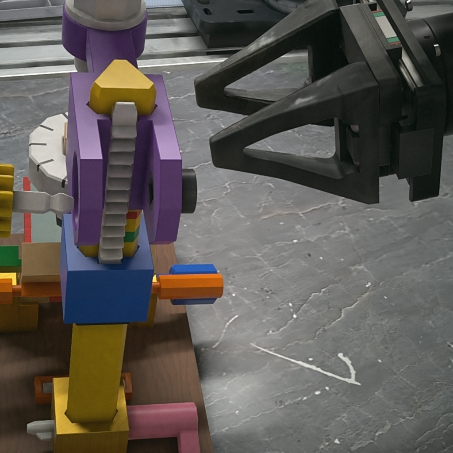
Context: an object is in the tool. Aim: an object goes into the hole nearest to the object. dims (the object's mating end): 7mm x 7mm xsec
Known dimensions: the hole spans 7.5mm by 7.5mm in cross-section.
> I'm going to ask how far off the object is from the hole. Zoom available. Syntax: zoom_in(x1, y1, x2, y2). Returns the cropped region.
zoom_in(0, 90, 210, 300)
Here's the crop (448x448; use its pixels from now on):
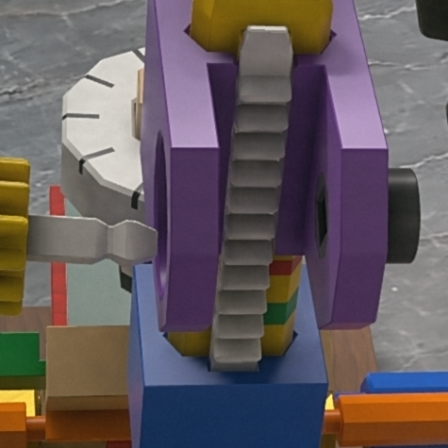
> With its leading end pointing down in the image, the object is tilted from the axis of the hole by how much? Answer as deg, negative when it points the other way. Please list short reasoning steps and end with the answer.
Leading end at (156, 245)
20 mm back along its center line: (37, 238)
If it were straight, that would be at (37, 246)
The difference has a component of 7.7 px up in the image
At about 5.89 px/mm, that's 7.7 / 5.89 = 1.3 mm
Its tail end leans asin(1.3 / 20) = 4° that way, so its leading end points down in the image
So: 4
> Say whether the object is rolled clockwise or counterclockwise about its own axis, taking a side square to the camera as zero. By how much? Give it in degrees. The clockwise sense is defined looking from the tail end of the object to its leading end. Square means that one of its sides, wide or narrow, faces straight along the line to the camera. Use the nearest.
10 deg counterclockwise
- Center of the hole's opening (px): (322, 215)
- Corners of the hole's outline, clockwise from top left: (324, 187), (326, 229), (320, 243), (317, 202)
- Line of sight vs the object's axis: 85 deg
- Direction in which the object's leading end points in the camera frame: [0.97, 0.05, 0.24]
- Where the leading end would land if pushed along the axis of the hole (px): (321, 244)
